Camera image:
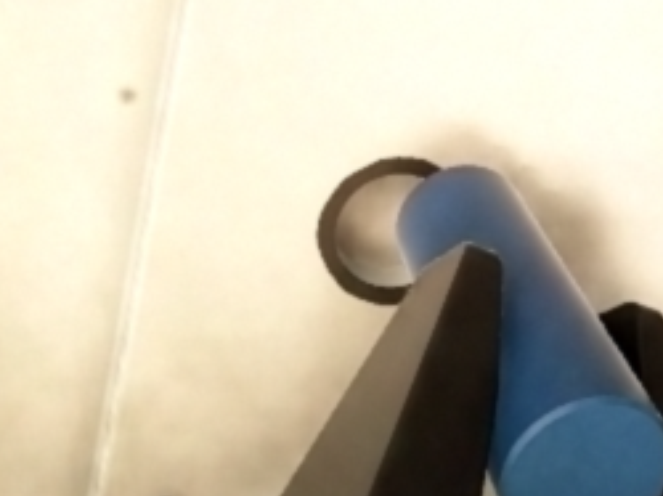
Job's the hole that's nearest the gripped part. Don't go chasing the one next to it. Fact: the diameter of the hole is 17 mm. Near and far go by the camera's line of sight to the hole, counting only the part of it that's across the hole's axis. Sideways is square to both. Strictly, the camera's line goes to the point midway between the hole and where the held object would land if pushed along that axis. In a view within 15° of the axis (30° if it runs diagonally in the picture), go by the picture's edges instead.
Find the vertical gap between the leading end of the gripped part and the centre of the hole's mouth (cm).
2.0 cm
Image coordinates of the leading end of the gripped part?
x=459, y=223
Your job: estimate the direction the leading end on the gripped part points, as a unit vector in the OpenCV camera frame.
[-0.25, -0.38, 0.89]
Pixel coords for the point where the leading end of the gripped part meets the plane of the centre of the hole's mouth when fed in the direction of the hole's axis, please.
x=425, y=171
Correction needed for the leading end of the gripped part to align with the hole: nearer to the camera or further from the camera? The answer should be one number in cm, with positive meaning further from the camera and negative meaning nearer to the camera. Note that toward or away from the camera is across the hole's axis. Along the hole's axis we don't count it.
+0.6
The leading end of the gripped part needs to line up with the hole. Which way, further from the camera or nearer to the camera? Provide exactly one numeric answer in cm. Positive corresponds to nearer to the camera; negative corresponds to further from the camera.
-0.6
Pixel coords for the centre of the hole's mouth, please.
x=396, y=232
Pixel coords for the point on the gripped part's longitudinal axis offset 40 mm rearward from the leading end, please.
x=558, y=416
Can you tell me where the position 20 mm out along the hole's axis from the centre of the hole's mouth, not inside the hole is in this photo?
x=426, y=291
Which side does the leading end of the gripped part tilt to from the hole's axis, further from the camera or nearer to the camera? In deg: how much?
Nearer, 5.1°
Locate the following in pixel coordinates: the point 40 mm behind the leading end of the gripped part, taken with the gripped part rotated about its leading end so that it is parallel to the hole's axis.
x=560, y=378
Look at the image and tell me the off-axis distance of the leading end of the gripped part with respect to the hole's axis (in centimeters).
1.0 cm
